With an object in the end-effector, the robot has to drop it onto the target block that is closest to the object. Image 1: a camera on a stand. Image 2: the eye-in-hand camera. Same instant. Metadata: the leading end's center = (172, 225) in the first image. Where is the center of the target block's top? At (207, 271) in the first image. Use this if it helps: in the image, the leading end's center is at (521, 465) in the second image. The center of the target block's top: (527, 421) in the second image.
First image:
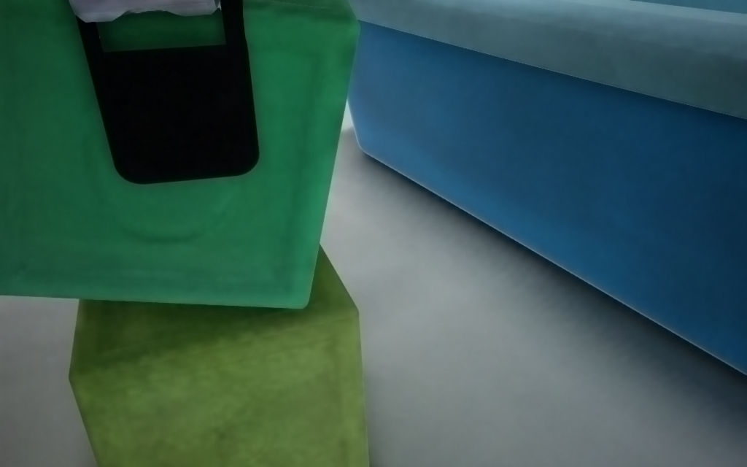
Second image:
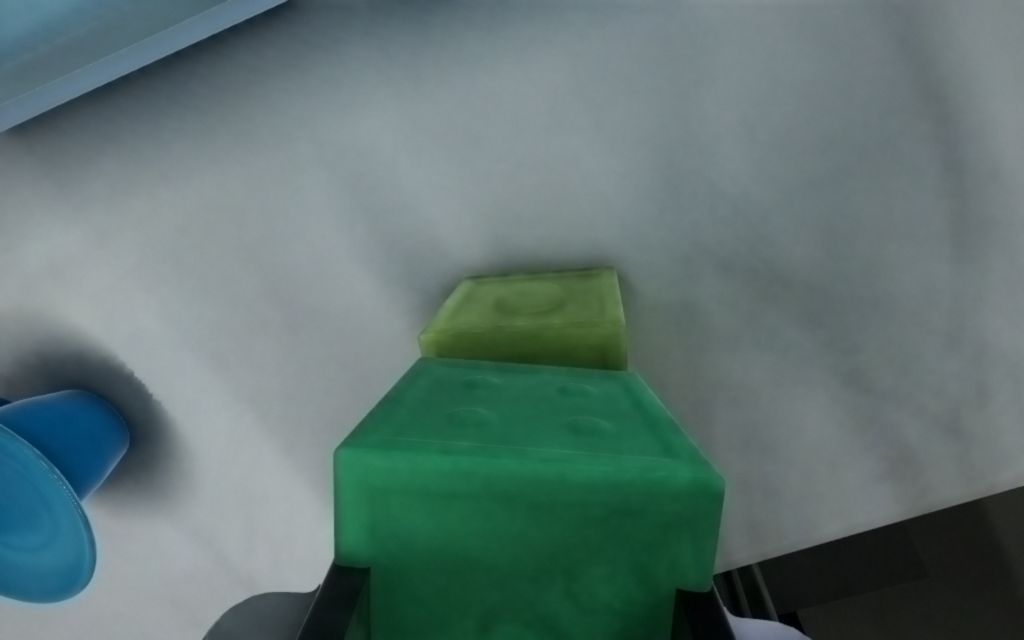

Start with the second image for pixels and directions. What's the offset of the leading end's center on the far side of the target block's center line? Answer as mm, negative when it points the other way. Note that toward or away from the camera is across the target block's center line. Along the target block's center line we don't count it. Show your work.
The second image: leading end at (521, 465), target block at (527, 421)
The first image: leading end at (172, 225), target block at (207, 271)
Let g be the gap along the axis, d the offset away from the second image's camera, and s the offset to the right in the second image
s ≈ 0.7 mm
In the second image it looks 11.2 mm out along the axis: 0.57 g + 0.82 d = 11.2
In the first image it looks 11.0 mm out along the axis: 0.88 g + 0.12 d - 0.46 s = 11.0
Solving: g = 12.2 mm, d = 5.2 mm
So: 5.2
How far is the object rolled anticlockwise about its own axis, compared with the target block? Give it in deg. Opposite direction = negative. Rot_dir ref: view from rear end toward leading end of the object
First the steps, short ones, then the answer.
Across its leading end, its midline runs from (415, 457) to (629, 473)
Matched to the target block, that would run from (416, 473) to (629, 456)
So it's rolled about 10° clockwise
So: -10
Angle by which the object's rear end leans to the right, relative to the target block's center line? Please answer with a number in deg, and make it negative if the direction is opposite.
4
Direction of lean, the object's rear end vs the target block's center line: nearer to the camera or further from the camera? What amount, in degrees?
nearer, 13°
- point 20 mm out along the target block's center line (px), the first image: (191, 189)
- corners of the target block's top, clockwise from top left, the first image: (84, 242), (299, 203), (361, 308), (65, 377)
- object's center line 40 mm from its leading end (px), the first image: (179, 38)
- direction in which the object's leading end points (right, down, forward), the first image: [-0.19, 0.84, 0.51]
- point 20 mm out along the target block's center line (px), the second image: (518, 469)
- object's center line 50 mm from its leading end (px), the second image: (518, 619)
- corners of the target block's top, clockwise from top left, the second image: (414, 335), (626, 324), (632, 500), (448, 497)
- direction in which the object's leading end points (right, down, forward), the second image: [0.03, -0.18, 0.98]
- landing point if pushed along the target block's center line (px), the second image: (527, 436)
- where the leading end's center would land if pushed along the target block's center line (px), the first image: (183, 275)
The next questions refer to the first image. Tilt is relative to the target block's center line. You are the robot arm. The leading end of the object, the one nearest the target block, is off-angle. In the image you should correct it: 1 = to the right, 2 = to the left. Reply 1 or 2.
1
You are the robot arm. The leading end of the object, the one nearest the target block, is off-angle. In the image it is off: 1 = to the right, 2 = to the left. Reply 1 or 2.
2
